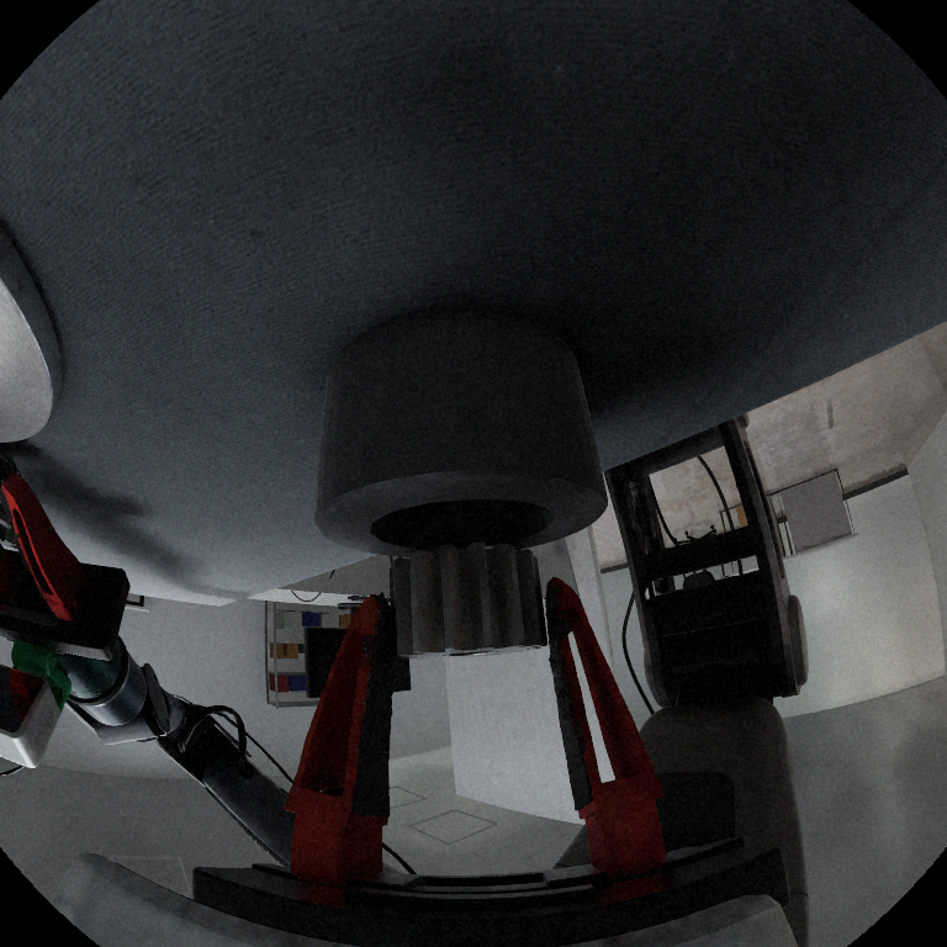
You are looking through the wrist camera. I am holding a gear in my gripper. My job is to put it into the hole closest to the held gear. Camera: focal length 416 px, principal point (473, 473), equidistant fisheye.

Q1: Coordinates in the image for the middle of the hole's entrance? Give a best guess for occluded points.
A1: (462, 529)
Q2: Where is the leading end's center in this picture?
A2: (463, 565)
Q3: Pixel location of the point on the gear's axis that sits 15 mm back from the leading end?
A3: (467, 616)
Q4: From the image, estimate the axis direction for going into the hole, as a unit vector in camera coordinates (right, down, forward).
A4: [-0.08, -0.92, 0.38]
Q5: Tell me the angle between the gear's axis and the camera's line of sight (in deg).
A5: 75 degrees
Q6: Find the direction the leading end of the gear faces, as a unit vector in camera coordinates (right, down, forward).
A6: [-0.08, -0.88, 0.47]
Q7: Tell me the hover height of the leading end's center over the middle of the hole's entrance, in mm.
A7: 5 mm
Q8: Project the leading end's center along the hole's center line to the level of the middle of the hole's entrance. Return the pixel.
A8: (462, 550)
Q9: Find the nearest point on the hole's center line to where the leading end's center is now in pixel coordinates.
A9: (463, 548)
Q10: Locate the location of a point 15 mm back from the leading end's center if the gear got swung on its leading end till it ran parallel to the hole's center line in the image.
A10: (467, 617)
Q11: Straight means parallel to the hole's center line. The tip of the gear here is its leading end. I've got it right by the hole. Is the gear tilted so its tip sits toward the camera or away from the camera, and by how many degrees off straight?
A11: Tip away from the camera, 5°
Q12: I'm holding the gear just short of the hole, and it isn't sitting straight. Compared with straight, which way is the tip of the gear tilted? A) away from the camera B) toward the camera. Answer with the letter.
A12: A
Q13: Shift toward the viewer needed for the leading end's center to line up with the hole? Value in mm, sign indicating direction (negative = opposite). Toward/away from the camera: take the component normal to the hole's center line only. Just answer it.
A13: 23
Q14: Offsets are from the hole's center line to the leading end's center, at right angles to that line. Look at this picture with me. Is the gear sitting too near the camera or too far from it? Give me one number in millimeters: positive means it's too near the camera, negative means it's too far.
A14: -23 mm
